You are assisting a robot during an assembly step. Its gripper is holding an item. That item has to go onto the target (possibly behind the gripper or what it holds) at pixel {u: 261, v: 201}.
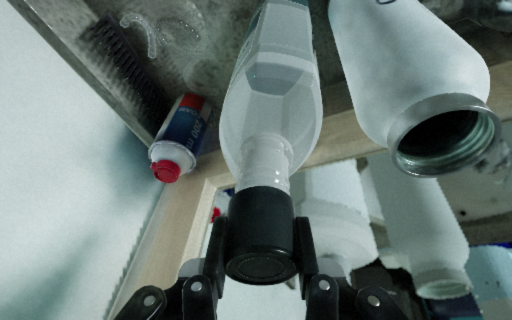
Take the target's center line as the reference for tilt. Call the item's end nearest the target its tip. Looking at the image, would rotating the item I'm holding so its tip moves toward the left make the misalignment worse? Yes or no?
Yes
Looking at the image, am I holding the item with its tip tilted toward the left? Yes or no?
Yes
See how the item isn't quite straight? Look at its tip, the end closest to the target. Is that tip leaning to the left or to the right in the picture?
Left
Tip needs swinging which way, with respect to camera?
Toward the camera.
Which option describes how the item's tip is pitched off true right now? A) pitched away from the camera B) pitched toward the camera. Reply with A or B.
A
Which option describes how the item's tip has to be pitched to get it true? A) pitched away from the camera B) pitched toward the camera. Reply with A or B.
B
